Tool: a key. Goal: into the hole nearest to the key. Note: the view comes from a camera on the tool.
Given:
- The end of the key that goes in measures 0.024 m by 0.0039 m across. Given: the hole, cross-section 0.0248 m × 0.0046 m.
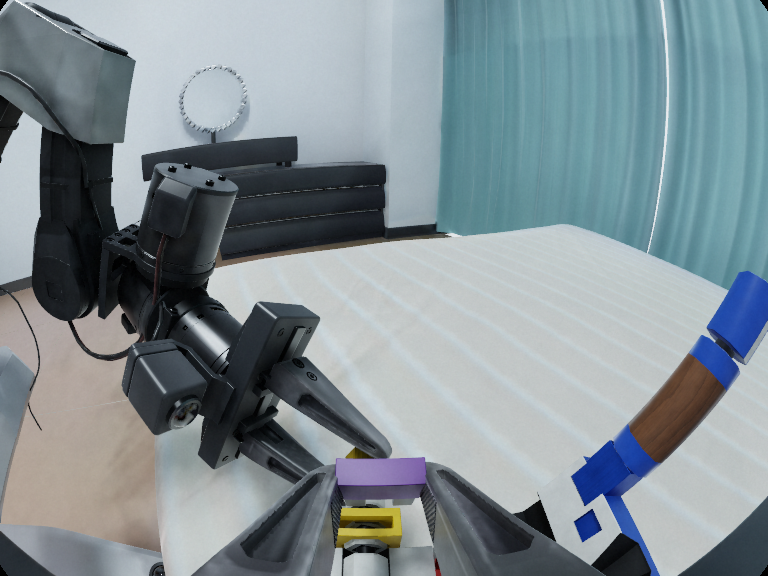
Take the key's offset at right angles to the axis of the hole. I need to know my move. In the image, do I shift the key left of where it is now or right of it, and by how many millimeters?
Left of it, 6 mm
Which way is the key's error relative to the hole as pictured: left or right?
Right
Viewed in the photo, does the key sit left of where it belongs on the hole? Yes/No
No
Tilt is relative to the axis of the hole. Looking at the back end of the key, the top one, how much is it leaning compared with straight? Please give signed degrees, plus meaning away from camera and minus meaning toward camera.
-16°
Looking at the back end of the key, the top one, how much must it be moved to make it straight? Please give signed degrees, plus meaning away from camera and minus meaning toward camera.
+16°
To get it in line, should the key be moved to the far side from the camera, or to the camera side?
To the far side from the camera, 4 mm.
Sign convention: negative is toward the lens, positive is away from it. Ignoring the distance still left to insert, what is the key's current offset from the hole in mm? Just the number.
-4
